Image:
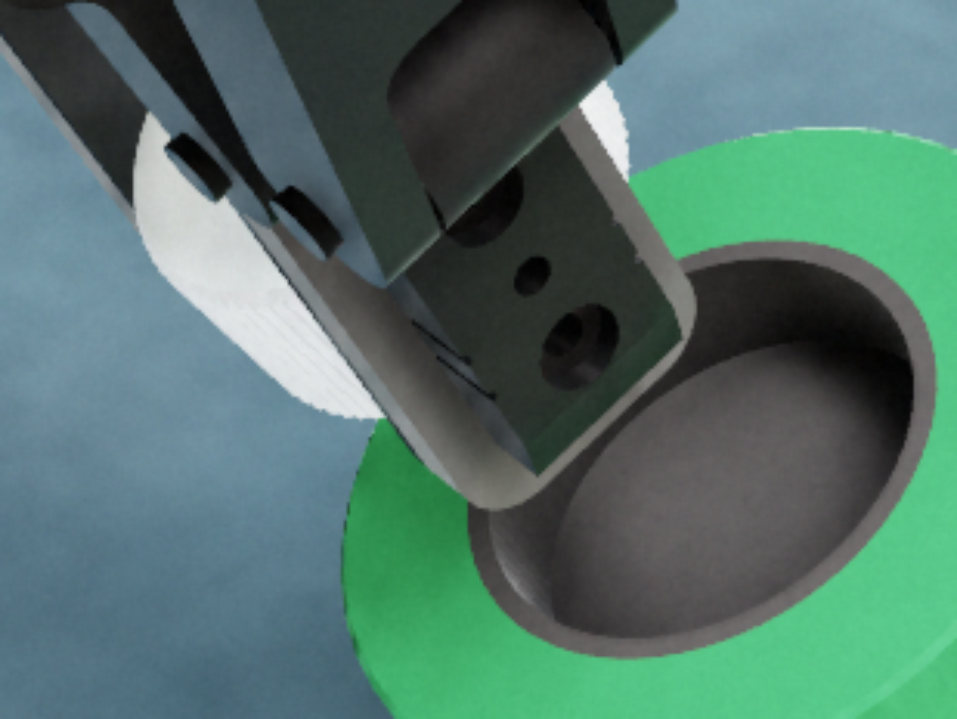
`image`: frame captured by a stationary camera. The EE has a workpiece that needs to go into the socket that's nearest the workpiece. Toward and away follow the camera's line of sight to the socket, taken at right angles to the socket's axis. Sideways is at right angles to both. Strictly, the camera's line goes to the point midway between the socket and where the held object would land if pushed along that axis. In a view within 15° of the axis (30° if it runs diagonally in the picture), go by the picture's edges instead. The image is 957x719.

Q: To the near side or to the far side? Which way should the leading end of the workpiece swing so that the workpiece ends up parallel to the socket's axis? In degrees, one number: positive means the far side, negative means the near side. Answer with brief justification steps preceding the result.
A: Leading end at (437, 228)
10 mm back along its center line: (365, 158)
If it were straight, that would be at (374, 145)
The difference has a component of 4.2 px to the near side
At about 8.7 px/mm, that's 4.2 / 8.7 = 0.5 mm
Its back end leans asin(0.5 / 10) = 3° that way, so its leading end points to the far side
=> -3

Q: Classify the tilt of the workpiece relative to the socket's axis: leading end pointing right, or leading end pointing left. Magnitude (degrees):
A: 6 degrees right

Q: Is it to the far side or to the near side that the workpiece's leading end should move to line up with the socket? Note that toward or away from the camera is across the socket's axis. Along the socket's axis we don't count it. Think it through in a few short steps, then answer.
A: Leading end at (437, 228), socket at (695, 444)
Gap along the axis ≈ 21.9 mm
Pushed straight in, it lands at (567, 397)
Its miss has a component of 114.0 px to the far side
Scale that way ≈ 9.15 px/mm
Offset = 114.0 / 9.15 = 12.5 mm
=> Near side
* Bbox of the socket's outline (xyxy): [489, 258, 913, 638]
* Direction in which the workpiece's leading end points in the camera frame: [0.60, 0.46, 0.65]
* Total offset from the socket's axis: 13.7 mm
